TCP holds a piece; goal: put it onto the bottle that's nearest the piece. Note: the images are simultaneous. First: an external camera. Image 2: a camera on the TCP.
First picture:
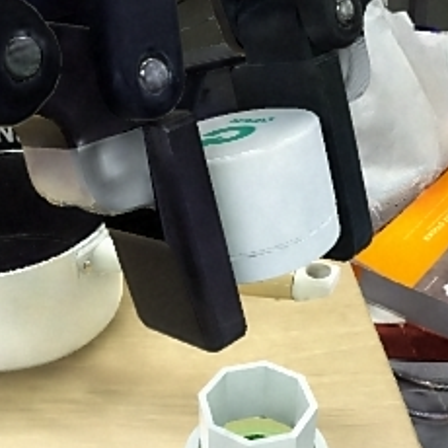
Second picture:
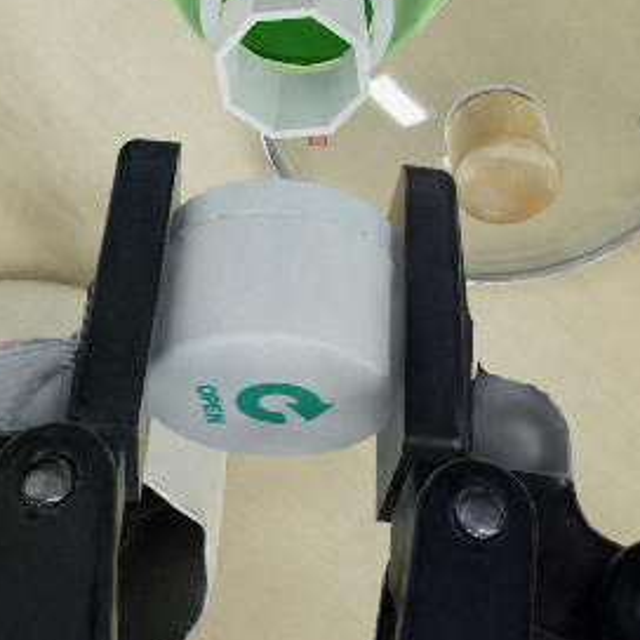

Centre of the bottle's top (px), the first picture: (257, 400)
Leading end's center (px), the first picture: (255, 245)
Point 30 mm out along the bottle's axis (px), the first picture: (259, 287)
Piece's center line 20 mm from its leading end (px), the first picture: (231, 135)
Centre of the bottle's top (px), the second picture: (292, 76)
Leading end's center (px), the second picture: (281, 247)
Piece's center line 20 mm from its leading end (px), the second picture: (269, 399)
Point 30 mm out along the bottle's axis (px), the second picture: (282, 197)
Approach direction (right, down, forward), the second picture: [0.01, -0.50, 0.87]
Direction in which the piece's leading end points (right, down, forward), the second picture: [0.04, -0.72, 0.69]
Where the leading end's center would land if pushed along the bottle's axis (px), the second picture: (295, 80)
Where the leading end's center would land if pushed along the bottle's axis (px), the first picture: (252, 400)
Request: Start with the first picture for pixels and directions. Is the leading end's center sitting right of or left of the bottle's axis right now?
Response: Left
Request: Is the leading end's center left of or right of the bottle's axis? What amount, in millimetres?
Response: Left, 1 mm
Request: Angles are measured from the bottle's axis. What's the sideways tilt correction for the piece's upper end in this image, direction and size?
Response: Right, 12.5°
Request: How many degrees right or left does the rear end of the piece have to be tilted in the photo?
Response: 12.5° right.
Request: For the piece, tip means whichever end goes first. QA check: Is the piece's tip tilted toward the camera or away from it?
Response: The tip is tilted 10.9° toward the camera.
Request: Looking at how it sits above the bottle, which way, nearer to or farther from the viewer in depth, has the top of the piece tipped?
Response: Away from the viewer
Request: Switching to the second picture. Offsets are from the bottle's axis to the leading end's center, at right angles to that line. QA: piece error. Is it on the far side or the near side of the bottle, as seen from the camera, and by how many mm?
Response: Far side, 1 mm
